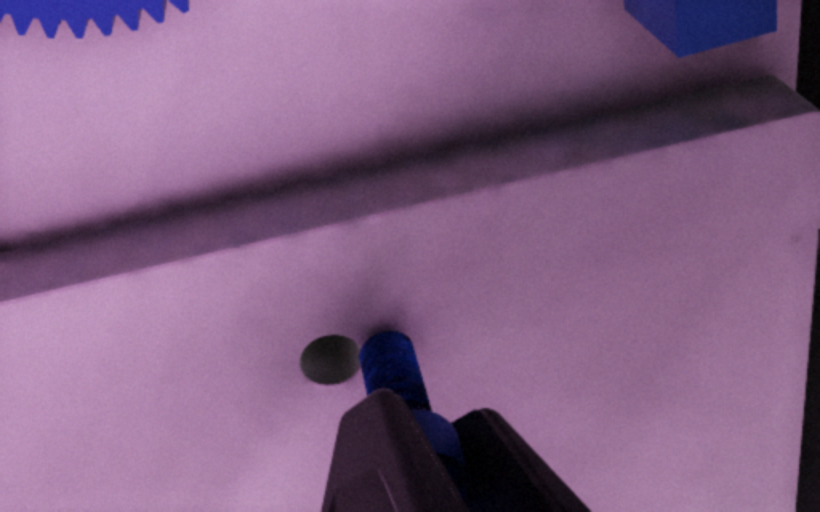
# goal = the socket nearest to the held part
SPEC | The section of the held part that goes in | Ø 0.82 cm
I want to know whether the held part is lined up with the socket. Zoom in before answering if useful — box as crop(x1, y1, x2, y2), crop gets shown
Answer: crop(270, 190, 570, 490)
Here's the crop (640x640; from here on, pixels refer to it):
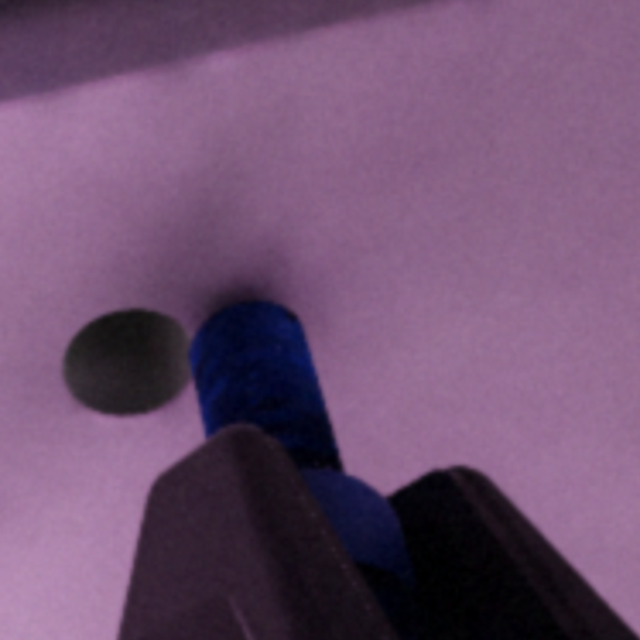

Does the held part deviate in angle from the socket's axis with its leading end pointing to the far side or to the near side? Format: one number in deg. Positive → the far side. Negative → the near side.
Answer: +0.1

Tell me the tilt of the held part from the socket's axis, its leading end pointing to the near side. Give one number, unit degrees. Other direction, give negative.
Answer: -0.1
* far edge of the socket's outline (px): (141, 414)

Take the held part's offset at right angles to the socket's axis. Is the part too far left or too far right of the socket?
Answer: right

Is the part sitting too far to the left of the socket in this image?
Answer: No
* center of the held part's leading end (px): (246, 344)
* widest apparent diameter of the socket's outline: 131 px
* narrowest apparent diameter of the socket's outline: 102 px
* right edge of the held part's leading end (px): (305, 332)
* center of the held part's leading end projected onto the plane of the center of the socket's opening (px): (244, 335)
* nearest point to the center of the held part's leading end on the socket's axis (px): (131, 374)
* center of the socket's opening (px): (130, 365)
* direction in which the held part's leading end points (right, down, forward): [-0.16, -0.53, 0.83]
